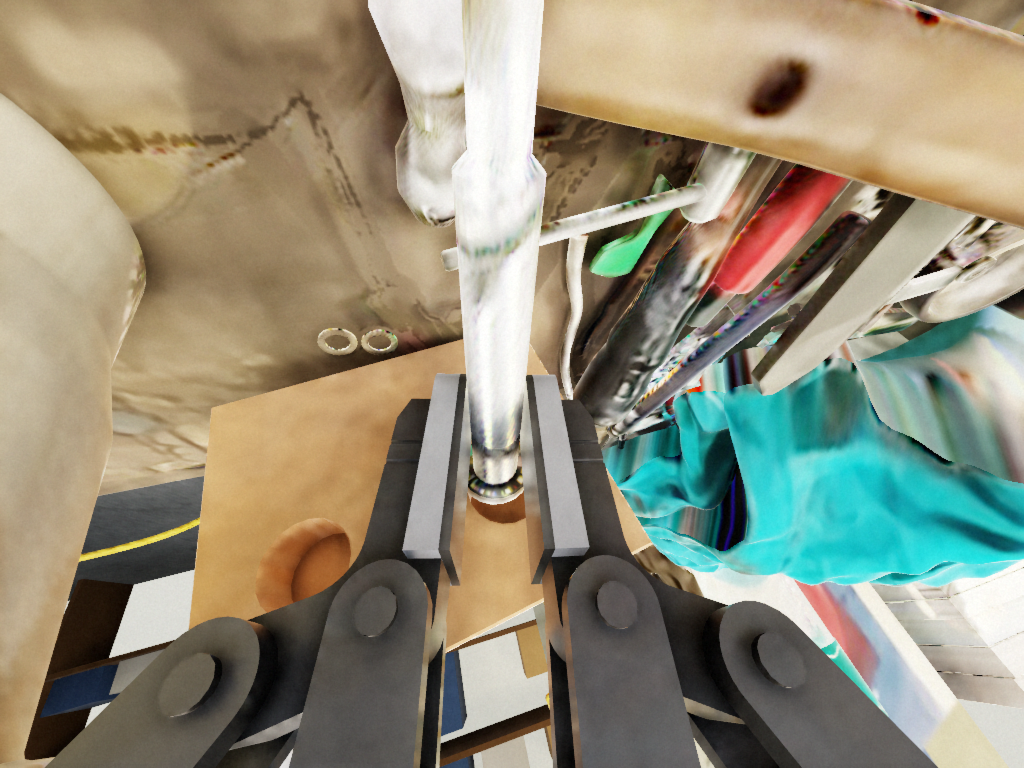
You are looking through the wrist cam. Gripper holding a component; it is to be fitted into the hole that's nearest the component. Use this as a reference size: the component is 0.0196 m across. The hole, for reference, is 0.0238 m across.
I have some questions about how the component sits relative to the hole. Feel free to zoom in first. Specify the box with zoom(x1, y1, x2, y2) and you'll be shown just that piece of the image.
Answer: zoom(370, 230, 730, 590)
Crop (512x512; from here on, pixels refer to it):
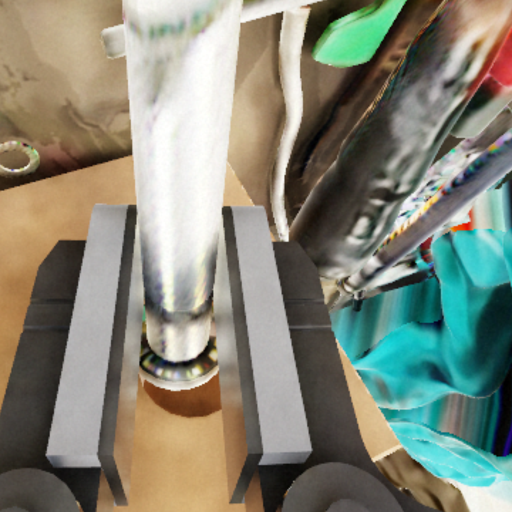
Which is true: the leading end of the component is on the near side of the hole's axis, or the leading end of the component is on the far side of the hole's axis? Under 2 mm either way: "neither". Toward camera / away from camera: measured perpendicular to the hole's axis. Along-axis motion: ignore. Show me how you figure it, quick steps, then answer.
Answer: Leading end at x=177, y=345, hole at x=192, y=360
Gap along the axis ≈ 10.0 mm
Pushed straight in, it lands at x=178, y=362
Its miss has a component of 2.6 px to the near side
Scale that way ≈ 4.49 px/mm
Offset = 2.6 / 4.49 = 0.6 mm
So: neither
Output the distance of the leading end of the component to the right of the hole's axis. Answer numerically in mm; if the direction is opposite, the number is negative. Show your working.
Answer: Leading end at x=177, y=345, hole at x=192, y=360
Gap along the axis ≈ 10.0 mm
Pushed straight in, it lands at x=178, y=362
Its miss has a component of 14.1 px left
Scale that way ≈ 4.56 px/mm
Offset = 14.1 / 4.56 = 3.1 mm
So: -3.1
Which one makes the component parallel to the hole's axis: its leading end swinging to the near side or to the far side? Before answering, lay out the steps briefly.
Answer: If it were straight, the component would be seen about 21° from end-on
It's seen about 30° from end-on
Its tail end leans 30 - 21 = 9° to the far side, so its leading end points to the near side
So: far side
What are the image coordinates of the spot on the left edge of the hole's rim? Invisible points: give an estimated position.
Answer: x=137, y=359
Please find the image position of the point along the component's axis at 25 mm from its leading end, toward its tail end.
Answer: x=179, y=267
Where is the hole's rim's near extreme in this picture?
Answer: x=190, y=418
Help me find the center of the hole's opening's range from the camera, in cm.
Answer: 10.9 cm
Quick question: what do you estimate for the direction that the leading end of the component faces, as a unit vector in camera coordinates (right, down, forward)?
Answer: [-0.04, 0.70, 0.71]
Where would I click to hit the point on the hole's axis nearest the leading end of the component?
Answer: x=193, y=343
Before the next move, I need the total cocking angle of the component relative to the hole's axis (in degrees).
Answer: 8
